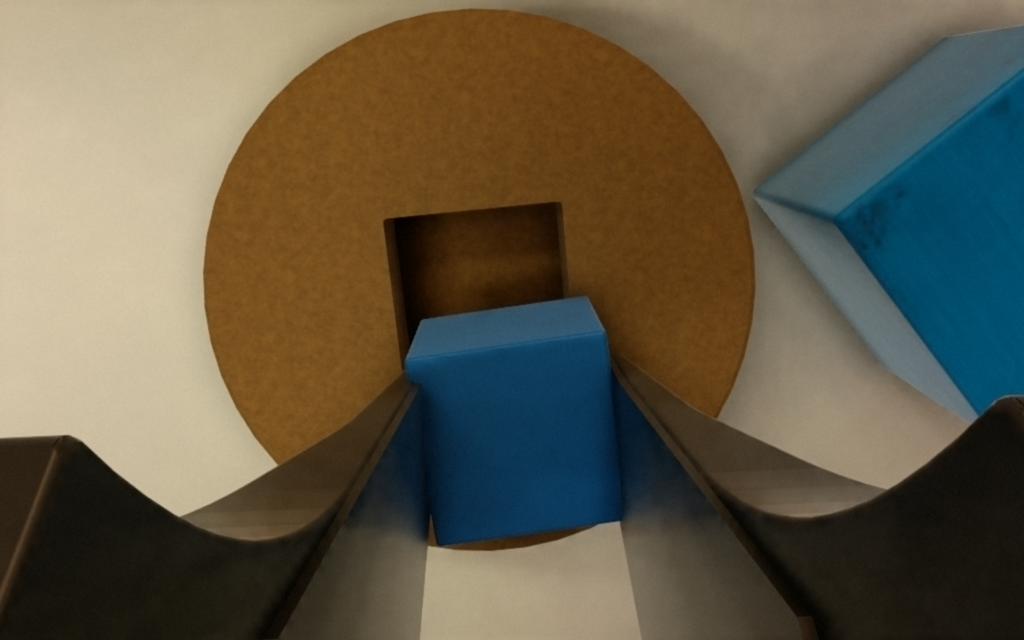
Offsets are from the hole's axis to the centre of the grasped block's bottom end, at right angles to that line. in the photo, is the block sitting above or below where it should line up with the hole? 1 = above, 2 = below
2
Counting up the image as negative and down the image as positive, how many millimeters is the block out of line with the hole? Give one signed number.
+16.1 mm
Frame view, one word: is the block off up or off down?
down
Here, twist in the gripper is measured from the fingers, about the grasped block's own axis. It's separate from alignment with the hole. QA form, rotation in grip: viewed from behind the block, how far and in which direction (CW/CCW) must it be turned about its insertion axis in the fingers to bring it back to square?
5.7° CW
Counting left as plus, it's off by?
-5.9 mm
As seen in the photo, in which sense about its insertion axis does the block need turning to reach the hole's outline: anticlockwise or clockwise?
clockwise
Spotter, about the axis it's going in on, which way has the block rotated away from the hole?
Counterclockwise
